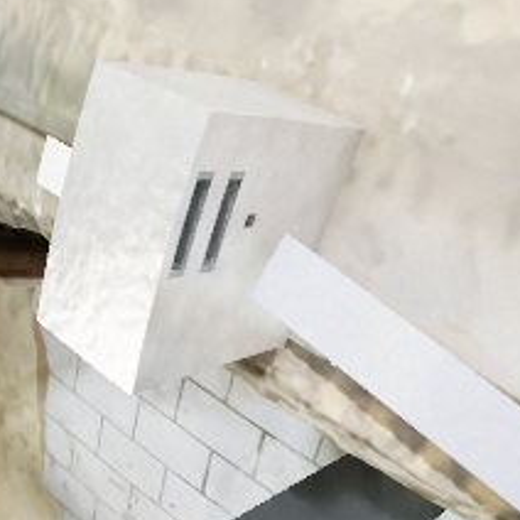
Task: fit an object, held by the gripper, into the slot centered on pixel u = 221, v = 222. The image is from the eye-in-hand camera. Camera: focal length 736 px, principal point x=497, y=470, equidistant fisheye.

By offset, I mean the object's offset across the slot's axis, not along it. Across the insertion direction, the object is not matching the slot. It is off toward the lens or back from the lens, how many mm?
Back from the lens, 17.4 mm.

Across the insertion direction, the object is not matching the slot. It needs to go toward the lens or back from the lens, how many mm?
Toward the lens, 17.4 mm.

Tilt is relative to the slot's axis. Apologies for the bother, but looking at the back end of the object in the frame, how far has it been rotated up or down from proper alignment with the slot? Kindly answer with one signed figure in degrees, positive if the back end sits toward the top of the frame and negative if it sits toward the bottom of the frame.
-5.6°

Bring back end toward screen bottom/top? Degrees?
Toward screen top, 5.6°

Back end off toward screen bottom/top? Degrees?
Toward screen bottom, 5.6°

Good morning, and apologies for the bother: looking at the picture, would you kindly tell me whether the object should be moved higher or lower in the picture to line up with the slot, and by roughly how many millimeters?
Higher, by 3.4 mm

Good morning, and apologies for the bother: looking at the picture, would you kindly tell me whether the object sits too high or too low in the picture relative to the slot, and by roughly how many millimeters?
Too low, by 3.4 mm

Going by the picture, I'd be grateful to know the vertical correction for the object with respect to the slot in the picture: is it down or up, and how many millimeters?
Up, 3.4 mm

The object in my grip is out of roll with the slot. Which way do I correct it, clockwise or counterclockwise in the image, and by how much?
Counterclockwise, by 11.7°.

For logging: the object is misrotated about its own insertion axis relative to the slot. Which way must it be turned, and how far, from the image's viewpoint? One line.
counterclockwise 11.7 degrees

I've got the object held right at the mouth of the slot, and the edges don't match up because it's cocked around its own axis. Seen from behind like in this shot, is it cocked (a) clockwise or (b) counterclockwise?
a
